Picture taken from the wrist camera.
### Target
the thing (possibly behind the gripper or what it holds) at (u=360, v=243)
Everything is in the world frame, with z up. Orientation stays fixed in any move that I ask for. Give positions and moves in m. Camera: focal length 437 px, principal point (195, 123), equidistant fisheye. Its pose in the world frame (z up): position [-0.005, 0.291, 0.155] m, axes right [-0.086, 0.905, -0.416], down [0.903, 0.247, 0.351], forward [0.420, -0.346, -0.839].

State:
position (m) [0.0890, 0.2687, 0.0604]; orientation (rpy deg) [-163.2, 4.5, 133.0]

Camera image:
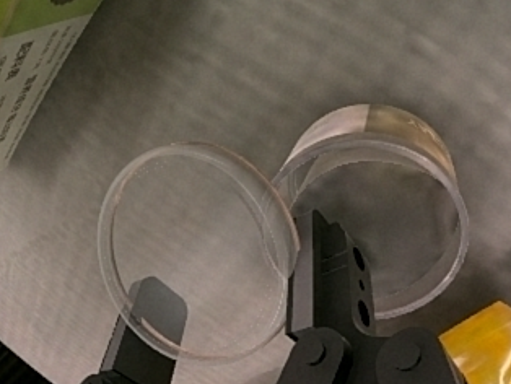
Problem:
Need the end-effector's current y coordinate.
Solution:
0.2687 m
